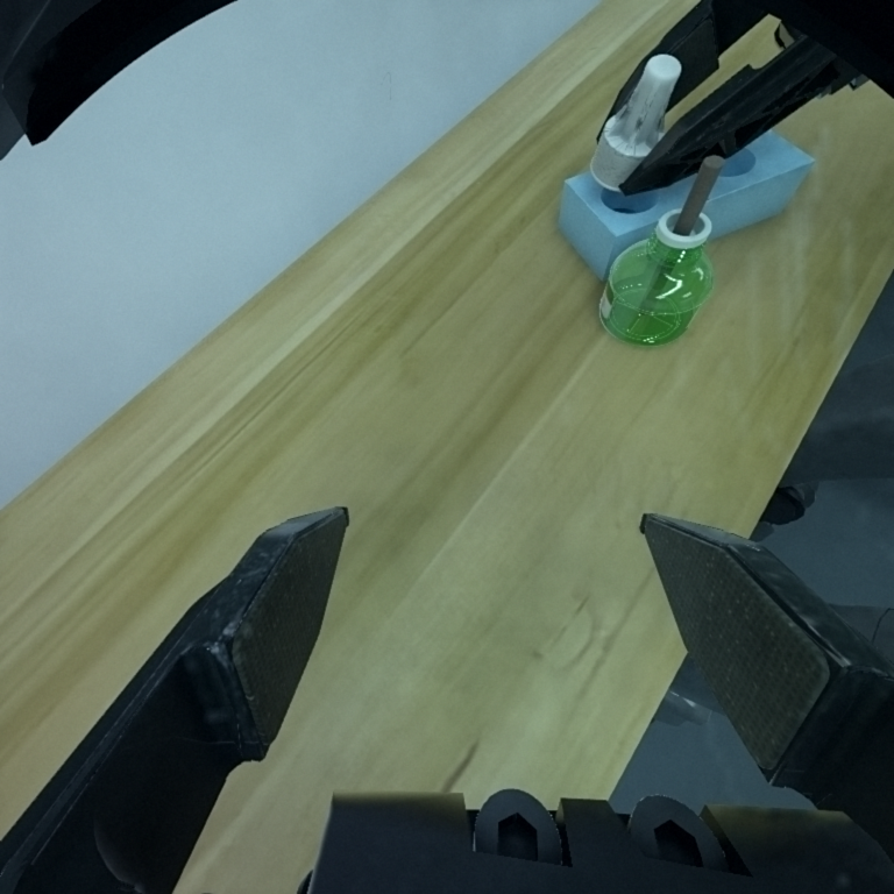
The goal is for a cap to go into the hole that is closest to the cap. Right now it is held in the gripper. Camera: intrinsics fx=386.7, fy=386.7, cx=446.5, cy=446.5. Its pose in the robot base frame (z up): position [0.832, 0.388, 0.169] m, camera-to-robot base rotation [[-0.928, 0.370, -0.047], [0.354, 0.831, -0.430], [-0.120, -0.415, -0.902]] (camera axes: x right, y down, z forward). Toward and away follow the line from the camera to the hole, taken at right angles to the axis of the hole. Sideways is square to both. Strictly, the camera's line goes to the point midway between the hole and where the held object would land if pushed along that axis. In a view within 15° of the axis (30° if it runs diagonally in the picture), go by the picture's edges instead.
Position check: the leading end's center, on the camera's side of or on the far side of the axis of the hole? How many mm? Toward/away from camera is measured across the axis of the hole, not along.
3.2 mm to the camera's side
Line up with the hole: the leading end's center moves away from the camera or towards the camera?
away
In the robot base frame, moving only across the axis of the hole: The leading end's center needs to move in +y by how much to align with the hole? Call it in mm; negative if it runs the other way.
3.2
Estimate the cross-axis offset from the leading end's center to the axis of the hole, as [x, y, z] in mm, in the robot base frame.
[-8.6, 3.2, 0.0]
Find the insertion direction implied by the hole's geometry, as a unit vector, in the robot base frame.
[0.00, 0.00, -1.00]
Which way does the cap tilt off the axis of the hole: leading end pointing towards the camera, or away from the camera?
away
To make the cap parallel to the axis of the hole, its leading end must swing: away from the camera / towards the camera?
towards
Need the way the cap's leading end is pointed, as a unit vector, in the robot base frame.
[0.05, -0.18, -0.98]
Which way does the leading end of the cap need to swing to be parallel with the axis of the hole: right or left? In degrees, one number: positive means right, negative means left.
9.2
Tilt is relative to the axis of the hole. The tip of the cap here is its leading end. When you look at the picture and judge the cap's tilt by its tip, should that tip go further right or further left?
The tip should go further right.
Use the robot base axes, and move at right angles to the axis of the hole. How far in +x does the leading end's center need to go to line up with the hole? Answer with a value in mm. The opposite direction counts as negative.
-8.6
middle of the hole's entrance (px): (629, 195)
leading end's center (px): (619, 169)
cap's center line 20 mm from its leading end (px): (637, 126)
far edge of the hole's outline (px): (634, 177)
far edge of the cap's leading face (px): (625, 149)
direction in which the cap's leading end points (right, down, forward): [0.00, 0.27, 0.96]
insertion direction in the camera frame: [0.12, 0.42, 0.90]
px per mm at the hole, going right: 2.0
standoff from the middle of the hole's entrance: 13.8 mm
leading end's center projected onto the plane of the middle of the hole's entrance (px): (611, 197)
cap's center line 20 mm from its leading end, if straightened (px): (631, 122)
